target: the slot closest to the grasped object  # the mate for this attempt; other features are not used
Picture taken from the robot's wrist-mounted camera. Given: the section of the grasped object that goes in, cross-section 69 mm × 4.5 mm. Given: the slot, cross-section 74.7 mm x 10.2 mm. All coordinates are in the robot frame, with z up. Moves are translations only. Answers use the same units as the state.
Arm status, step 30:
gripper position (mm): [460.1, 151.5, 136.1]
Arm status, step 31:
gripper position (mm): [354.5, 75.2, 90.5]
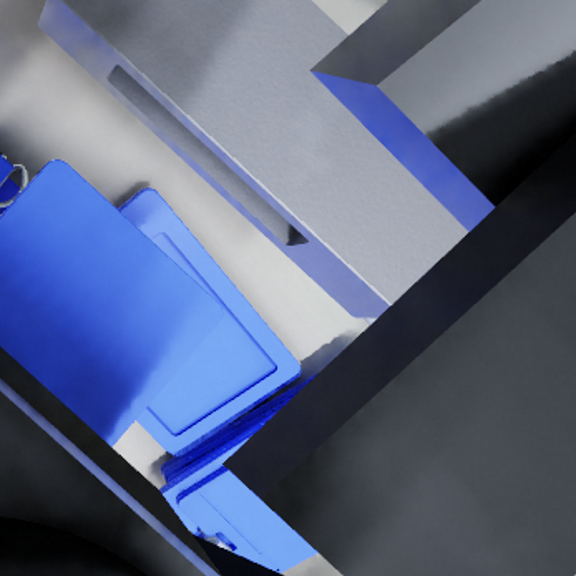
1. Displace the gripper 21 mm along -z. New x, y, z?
[354.5, 75.2, 69.5]
